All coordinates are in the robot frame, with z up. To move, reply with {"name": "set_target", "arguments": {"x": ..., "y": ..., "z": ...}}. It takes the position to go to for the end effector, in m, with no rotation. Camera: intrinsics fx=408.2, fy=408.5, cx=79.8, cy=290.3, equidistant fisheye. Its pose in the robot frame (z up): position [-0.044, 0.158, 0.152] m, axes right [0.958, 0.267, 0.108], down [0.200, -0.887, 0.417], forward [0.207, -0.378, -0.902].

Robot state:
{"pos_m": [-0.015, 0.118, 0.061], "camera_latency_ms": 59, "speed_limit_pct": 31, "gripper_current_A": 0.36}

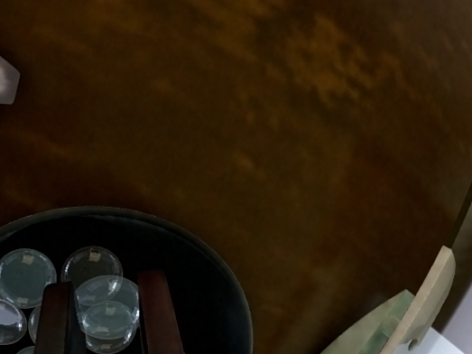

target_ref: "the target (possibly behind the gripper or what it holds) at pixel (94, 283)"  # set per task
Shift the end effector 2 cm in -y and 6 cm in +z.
{"name": "set_target", "arguments": {"x": -0.015, "y": 0.098, "z": 0.121}}

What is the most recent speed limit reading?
31%
